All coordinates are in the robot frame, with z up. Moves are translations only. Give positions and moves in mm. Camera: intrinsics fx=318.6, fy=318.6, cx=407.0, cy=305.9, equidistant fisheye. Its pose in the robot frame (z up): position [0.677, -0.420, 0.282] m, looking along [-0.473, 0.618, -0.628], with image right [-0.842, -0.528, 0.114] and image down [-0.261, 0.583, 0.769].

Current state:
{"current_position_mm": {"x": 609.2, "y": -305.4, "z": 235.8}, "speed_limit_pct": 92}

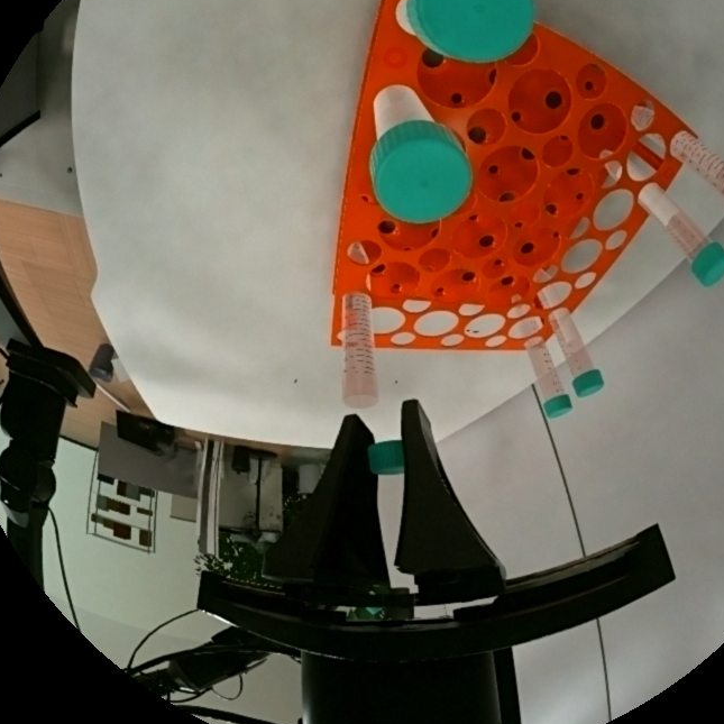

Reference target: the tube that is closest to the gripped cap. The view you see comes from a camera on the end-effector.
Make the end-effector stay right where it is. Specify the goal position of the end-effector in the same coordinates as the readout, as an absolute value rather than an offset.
{"x": 609.2, "y": -305.4, "z": 235.8}
